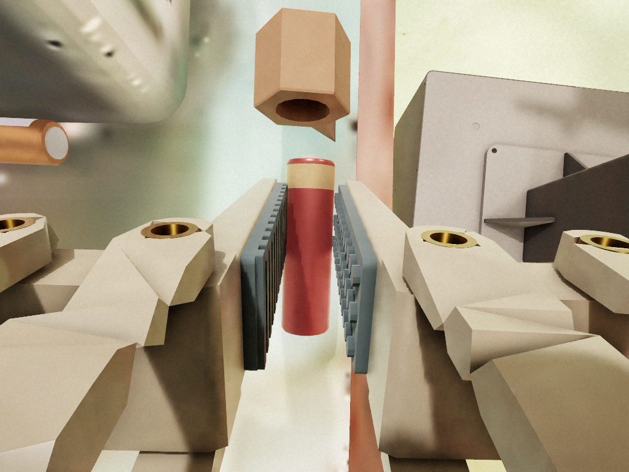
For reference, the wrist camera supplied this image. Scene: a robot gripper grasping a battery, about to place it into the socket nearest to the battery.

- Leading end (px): (310, 155)
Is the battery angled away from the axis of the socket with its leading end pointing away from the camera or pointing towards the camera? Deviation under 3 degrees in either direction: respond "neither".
Towards
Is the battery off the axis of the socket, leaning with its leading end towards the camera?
Yes
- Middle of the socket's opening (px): (302, 111)
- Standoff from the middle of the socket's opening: 10.7 mm
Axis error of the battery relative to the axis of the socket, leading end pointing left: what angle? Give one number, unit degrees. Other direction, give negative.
-1
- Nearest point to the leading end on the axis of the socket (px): (301, 149)
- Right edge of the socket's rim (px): (330, 111)
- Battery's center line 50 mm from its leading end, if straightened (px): (307, 336)
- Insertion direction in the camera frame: [0.02, -1.00, 0.09]
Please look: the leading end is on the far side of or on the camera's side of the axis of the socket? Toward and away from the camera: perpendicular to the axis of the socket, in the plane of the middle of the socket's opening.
Far side
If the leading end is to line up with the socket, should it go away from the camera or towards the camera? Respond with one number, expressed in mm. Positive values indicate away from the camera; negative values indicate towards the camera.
-5.3
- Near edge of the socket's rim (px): (302, 98)
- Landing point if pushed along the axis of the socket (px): (311, 119)
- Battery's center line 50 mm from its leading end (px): (305, 330)
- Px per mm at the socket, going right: 3.7
